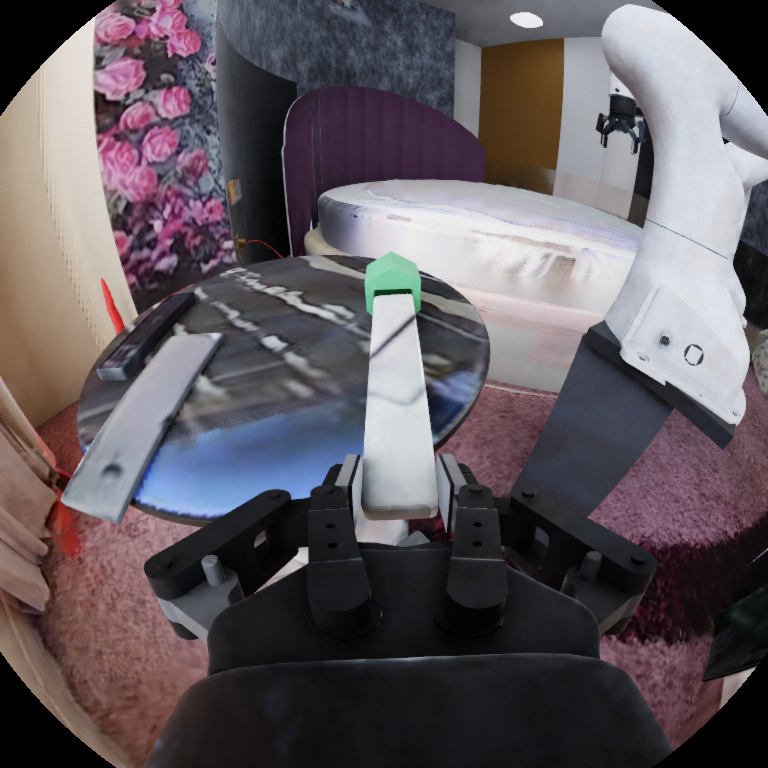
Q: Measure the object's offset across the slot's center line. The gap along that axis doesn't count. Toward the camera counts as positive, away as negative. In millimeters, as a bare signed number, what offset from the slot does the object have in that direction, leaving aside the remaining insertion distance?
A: -2.7

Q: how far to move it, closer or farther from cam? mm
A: closer, 2.7 mm

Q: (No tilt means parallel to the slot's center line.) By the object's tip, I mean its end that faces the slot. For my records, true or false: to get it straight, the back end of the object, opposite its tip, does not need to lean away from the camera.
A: True

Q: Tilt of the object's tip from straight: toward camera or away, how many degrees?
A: Toward, 1.6°

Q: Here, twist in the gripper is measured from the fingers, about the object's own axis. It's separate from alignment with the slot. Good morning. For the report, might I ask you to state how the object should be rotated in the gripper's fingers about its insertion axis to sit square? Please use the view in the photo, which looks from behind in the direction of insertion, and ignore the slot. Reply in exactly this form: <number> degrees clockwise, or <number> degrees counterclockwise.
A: 3.7 degrees clockwise
